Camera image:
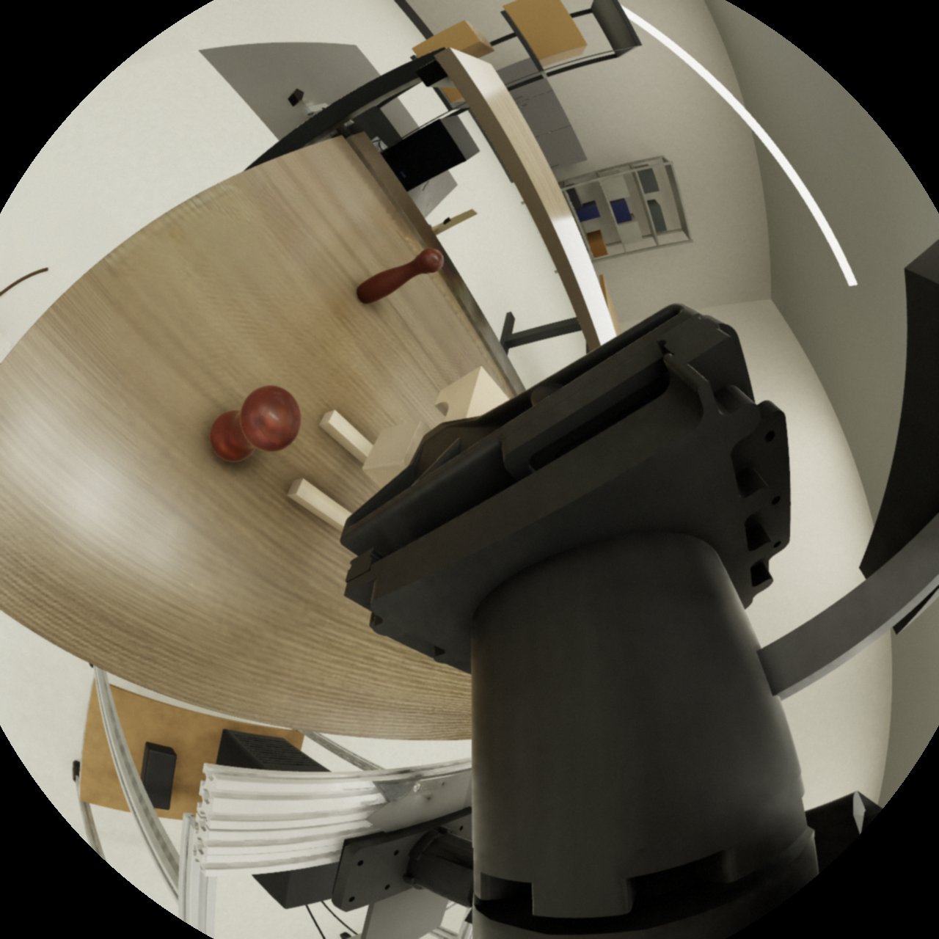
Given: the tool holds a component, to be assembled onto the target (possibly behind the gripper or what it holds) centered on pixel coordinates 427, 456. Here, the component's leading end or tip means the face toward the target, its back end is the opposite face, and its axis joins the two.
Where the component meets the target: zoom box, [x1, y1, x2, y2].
[320, 360, 530, 570]
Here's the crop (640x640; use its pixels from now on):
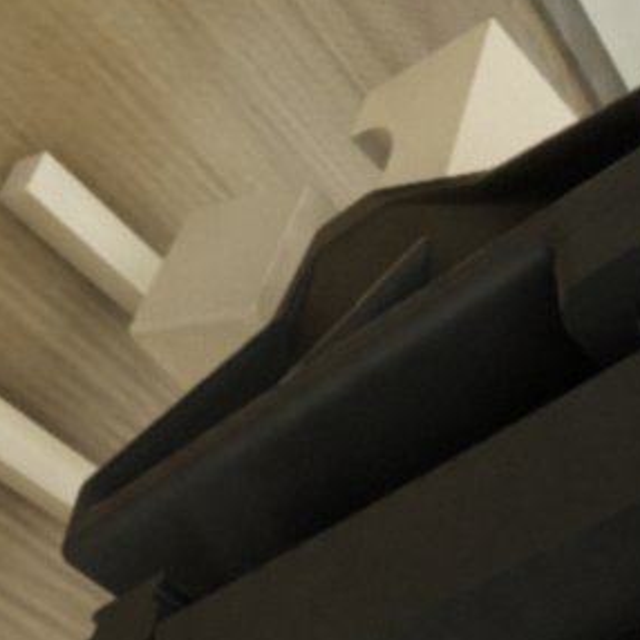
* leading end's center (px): (381, 258)
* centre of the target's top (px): (329, 294)
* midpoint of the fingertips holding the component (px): (417, 277)
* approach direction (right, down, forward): [-0.85, 0.11, 0.51]
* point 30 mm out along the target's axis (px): (483, 269)
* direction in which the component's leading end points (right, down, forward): [-0.77, 0.35, 0.54]
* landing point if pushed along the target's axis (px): (330, 267)
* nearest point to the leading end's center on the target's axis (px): (381, 286)
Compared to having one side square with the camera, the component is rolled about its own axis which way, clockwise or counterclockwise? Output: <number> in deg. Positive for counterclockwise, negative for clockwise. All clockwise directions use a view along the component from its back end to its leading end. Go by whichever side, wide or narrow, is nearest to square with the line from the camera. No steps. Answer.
29
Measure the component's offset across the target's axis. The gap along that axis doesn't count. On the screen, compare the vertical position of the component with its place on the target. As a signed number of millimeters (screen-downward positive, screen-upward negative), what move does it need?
+5 mm
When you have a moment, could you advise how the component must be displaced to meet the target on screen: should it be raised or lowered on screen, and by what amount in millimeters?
Lowered, 5 mm
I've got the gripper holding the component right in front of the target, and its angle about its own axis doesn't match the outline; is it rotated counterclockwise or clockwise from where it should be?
It's rotated 3° clockwise from where it should be.
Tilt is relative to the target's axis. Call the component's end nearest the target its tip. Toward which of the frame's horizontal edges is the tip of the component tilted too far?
Toward the bottom edge
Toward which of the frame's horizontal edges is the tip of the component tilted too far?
Toward the bottom edge
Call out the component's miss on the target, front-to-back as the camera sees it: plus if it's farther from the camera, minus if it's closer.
+2 mm
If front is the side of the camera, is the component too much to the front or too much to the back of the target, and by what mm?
Too much to the back, 2 mm.
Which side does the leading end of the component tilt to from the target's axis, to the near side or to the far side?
far side
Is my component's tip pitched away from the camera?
Yes.
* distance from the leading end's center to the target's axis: 5 mm
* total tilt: 15 degrees
